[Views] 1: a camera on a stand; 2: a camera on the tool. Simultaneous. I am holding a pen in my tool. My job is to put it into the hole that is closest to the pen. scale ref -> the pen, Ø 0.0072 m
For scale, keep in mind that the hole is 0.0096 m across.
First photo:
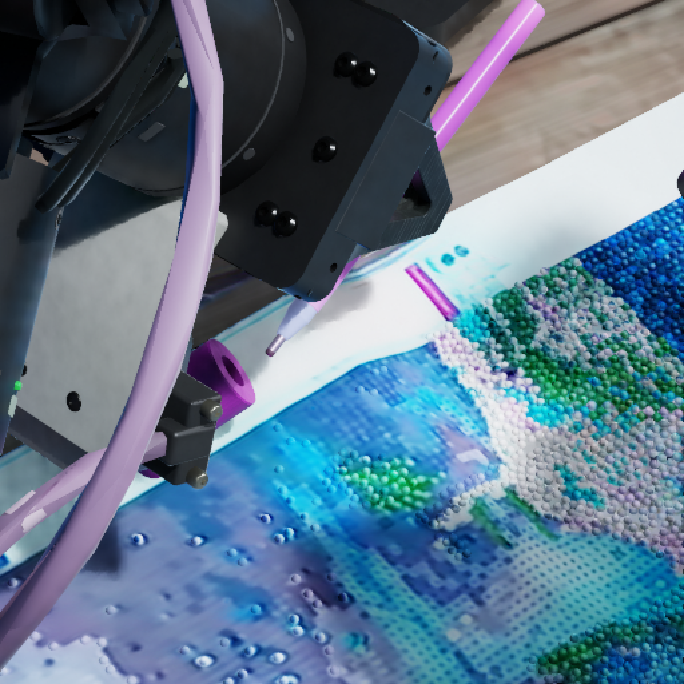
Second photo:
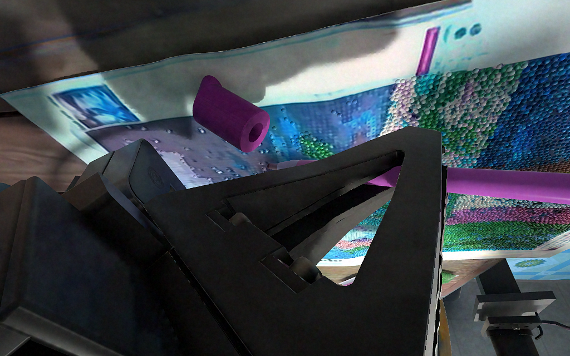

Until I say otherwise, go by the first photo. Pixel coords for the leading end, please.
[268, 354]
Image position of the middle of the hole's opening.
[232, 371]
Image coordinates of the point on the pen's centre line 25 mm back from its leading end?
[326, 278]
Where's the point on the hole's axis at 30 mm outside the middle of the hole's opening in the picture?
[326, 307]
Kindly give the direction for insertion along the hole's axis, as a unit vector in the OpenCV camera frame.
[-0.81, 0.54, 0.22]
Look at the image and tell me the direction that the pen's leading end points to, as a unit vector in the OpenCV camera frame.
[-0.59, 0.78, -0.18]
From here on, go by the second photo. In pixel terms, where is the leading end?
[268, 166]
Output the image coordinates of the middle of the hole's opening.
[255, 132]
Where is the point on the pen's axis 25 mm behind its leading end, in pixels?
[319, 170]
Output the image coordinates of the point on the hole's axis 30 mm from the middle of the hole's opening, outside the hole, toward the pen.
[313, 166]
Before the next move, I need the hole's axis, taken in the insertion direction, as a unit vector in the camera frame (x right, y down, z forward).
[-0.80, -0.51, 0.30]
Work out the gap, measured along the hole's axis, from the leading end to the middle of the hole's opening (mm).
12.7 mm
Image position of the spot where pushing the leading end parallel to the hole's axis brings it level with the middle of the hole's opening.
[246, 151]
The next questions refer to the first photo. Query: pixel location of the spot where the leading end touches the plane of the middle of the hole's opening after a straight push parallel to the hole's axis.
[228, 381]
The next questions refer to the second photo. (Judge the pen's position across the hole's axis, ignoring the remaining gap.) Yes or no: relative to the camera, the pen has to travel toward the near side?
Yes
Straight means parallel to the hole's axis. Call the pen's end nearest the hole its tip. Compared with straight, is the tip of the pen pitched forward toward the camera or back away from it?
The tip is pitched back away from the camera.
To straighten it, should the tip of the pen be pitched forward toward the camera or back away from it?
The tip should be pitched forward toward the camera.
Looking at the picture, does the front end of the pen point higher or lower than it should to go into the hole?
lower
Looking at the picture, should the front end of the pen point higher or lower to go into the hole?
higher
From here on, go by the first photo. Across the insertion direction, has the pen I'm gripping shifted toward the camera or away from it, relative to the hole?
It has shifted toward the camera.
